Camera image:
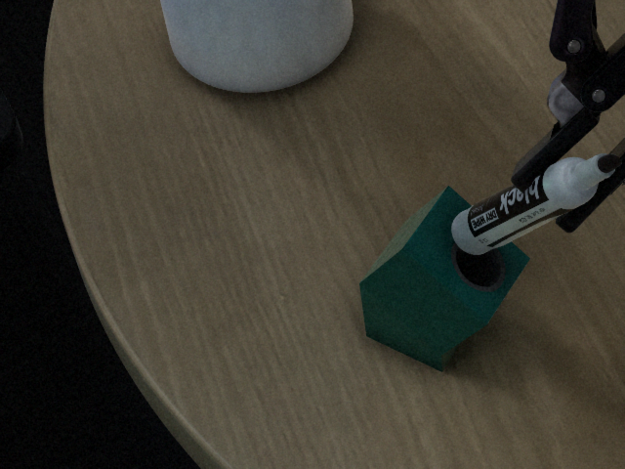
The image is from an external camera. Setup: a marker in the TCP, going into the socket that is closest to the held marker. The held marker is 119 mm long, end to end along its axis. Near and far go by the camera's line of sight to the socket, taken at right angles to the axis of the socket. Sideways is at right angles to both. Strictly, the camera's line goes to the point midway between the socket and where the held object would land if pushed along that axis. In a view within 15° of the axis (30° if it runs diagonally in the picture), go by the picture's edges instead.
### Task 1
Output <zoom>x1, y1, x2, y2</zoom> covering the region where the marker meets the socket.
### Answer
<zoom>350, 120, 560, 330</zoom>
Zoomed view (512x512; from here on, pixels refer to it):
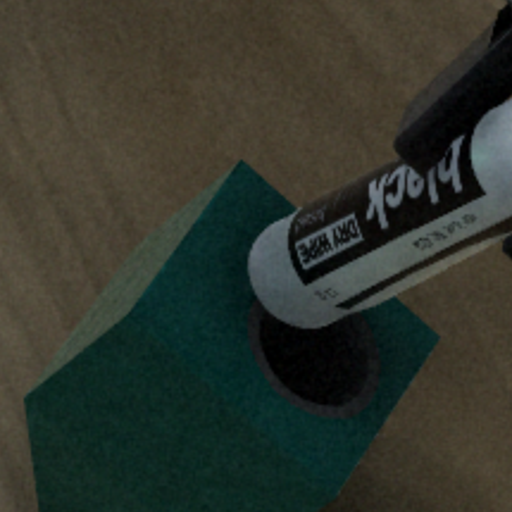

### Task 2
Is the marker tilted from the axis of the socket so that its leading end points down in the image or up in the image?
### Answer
Up

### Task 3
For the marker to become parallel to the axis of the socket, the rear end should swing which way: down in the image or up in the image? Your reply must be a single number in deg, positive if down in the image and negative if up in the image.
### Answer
-5

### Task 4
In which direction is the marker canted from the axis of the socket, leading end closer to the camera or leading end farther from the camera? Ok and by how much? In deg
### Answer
Farther, 14°

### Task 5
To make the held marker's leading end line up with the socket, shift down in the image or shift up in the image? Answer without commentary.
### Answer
Down

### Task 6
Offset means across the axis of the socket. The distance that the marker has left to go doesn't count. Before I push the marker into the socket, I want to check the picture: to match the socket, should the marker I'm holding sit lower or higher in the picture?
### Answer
lower

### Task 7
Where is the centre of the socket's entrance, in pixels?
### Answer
(313, 349)

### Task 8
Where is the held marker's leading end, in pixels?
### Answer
(299, 274)

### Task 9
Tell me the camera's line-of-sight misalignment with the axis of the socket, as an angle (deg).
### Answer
39°

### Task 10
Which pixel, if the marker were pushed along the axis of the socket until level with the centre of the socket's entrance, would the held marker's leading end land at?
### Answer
(284, 286)
